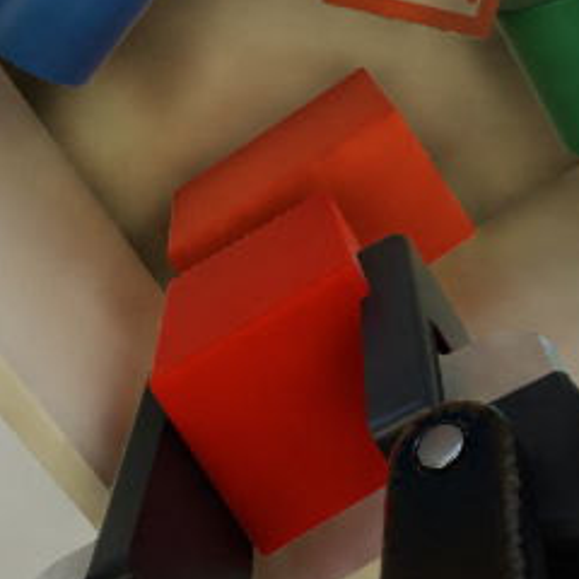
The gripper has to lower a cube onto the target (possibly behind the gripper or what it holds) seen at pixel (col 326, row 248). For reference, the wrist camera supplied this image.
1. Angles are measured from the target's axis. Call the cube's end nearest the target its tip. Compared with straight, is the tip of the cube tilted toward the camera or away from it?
The tip is tilted 5.9° away from the camera.
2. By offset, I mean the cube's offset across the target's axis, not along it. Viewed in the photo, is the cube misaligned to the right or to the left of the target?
Left
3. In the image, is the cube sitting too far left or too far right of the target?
Left
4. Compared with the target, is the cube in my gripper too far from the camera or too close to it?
It's too far from the camera.
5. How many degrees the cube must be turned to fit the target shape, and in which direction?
3.6° counterclockwise
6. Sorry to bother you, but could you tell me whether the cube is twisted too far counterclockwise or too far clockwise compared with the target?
Clockwise
